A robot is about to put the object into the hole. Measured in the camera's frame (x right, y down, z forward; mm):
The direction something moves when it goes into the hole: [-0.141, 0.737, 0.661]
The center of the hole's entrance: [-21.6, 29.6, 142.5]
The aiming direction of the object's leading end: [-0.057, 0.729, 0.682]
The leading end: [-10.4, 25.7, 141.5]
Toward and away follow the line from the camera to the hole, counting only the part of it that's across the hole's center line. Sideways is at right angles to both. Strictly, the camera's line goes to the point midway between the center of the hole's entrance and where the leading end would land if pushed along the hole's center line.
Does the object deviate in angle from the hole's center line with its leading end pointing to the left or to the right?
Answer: Right
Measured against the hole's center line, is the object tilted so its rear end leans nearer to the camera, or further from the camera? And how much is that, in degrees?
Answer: Nearer, 1°
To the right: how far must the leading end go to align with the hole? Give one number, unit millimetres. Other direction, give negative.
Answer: -10.5
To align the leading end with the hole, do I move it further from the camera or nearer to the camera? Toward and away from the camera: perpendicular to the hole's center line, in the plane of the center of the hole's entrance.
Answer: Nearer
